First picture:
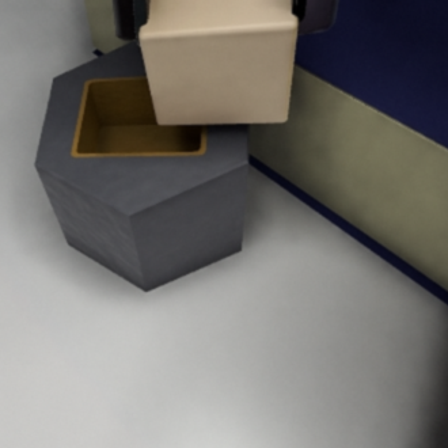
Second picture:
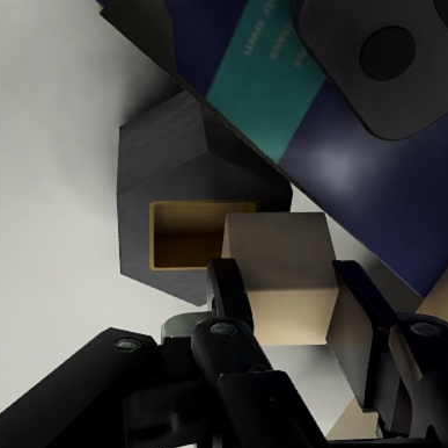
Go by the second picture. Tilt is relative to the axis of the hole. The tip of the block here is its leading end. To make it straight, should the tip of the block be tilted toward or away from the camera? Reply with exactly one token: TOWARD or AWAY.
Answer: AWAY
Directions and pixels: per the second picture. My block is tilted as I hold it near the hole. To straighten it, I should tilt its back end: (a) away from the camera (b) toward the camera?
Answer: b
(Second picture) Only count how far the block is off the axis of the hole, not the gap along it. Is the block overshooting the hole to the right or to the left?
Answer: right
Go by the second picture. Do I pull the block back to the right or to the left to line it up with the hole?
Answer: left
